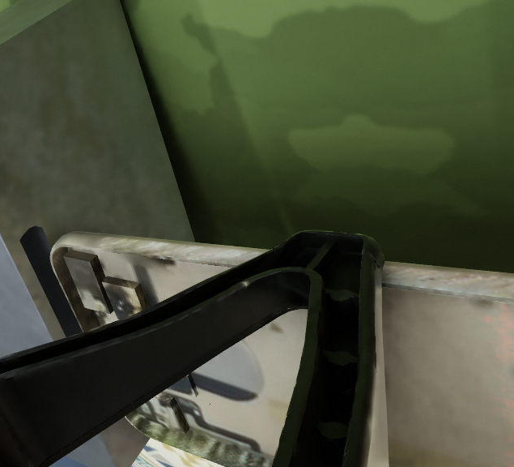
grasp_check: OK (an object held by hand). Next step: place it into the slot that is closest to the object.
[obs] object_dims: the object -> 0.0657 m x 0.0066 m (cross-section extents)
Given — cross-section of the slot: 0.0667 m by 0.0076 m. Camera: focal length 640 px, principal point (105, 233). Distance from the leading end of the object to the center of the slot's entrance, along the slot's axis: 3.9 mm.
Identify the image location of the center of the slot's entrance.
(76, 331)
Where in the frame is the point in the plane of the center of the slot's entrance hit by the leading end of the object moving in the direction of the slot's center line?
(82, 332)
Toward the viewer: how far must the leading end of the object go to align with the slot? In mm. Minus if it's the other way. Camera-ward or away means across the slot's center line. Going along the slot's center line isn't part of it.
2.3
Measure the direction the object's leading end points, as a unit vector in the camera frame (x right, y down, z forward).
[-0.71, -0.07, 0.70]
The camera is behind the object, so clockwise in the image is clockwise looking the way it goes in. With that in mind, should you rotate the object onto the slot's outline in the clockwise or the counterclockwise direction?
Rotate it in the counterclockwise direction.
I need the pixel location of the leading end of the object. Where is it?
(93, 335)
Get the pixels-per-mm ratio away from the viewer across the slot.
2.5
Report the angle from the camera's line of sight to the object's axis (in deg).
46.3°
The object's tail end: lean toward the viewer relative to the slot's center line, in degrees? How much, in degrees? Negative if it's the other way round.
4.3
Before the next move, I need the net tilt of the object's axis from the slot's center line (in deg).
4.3°
